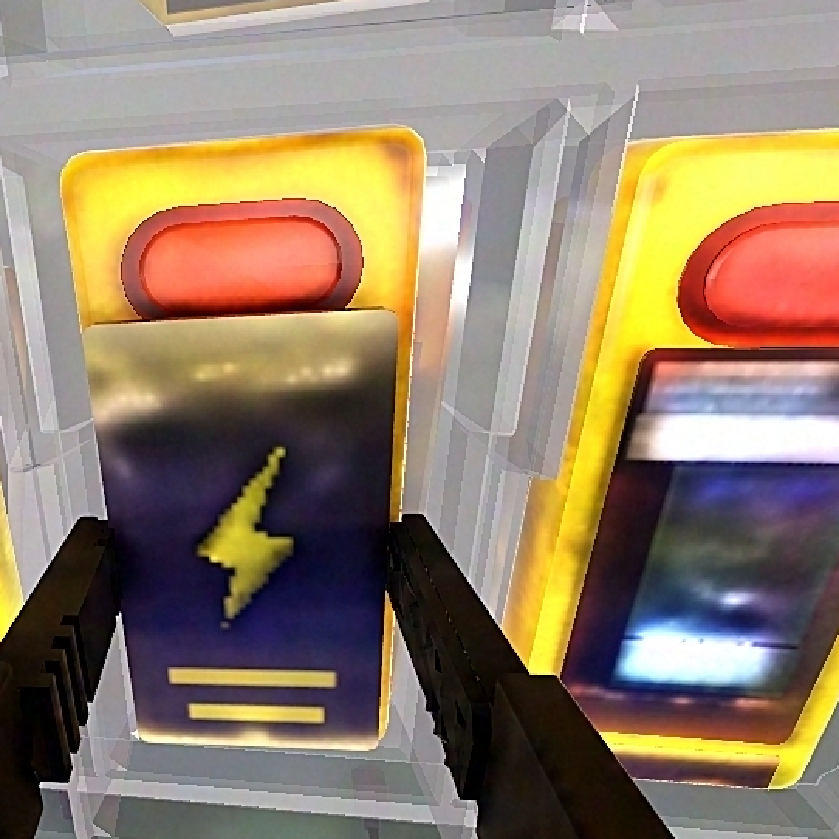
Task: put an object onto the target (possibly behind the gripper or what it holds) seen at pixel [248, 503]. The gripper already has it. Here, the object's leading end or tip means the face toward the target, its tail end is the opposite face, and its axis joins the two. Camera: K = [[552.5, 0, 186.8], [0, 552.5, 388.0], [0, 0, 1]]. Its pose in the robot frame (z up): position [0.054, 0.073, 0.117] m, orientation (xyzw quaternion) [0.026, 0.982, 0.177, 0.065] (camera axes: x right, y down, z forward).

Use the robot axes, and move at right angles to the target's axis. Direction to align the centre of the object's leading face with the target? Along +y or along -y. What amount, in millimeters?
-y, 4.6 mm
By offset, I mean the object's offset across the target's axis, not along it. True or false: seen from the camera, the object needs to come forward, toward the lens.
True
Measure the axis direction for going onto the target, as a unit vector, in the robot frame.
[0.00, 0.00, -1.00]
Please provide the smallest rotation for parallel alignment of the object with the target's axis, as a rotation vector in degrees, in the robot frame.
[-1, 1, 0]
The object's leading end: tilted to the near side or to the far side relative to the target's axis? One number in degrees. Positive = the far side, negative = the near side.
+1
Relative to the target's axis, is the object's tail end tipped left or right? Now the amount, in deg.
Right, 1 degree
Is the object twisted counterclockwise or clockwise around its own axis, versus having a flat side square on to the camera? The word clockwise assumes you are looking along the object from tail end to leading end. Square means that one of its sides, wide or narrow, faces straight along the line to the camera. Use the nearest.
Counterclockwise
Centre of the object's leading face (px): (246, 556)
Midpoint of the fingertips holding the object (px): (246, 555)
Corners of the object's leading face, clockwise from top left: (83, 322), (396, 305), (375, 741), (140, 732)
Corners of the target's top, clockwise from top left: (52, 156), (432, 122), (387, 750), (136, 735)
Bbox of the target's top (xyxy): [52, 122, 432, 750]
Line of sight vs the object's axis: 36 degrees
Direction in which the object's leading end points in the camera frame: [0.10, -0.33, 0.94]
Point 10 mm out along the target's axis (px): (247, 534)
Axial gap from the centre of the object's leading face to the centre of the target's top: 10.0 mm
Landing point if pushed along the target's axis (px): (247, 523)
